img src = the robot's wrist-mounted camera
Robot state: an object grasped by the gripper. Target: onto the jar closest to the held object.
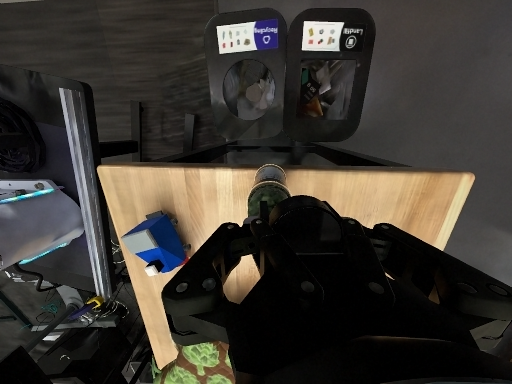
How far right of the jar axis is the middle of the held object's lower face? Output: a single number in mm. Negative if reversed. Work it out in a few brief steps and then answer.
Leading end at (299, 225), jar at (269, 213)
Gap along the axis ≈ 26.5 mm
Pushed straight on, it lands at (294, 210)
Its miss has a component of 25.6 px right
Scale that way ≈ 1.09 px/mm
Offset = 25.6 / 1.09 = 23.5 mm
=> 23.5

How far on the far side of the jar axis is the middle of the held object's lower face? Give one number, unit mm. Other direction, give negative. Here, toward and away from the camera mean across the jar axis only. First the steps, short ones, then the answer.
Leading end at (299, 225), jar at (269, 213)
Gap along the axis ≈ 26.5 mm
Pushed straight on, it lands at (294, 210)
Its miss has a component of 0.2 px towards the camera
Scale that way ≈ 0.98 px/mm
Offset = 0.2 / 0.98 = 0.2 mm
=> -0.2

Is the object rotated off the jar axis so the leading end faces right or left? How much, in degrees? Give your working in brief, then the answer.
Leading end at (299, 225)
10 mm back along its center line: (302, 232)
If it were straight, that would be at (301, 232)
The difference has a component of 0.8 px right
At about 1.43 px/mm, that's 0.8 / 1.43 = 0.6 mm
Its tail end leans asin(0.6 / 10) = 3° that way, so its leading end points left
=> Left, 3 deg

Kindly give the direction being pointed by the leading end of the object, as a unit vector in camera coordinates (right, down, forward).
[0.03, -0.33, 0.94]

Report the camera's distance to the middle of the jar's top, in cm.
16.4 cm

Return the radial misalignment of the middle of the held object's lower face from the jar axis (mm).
23.5 mm
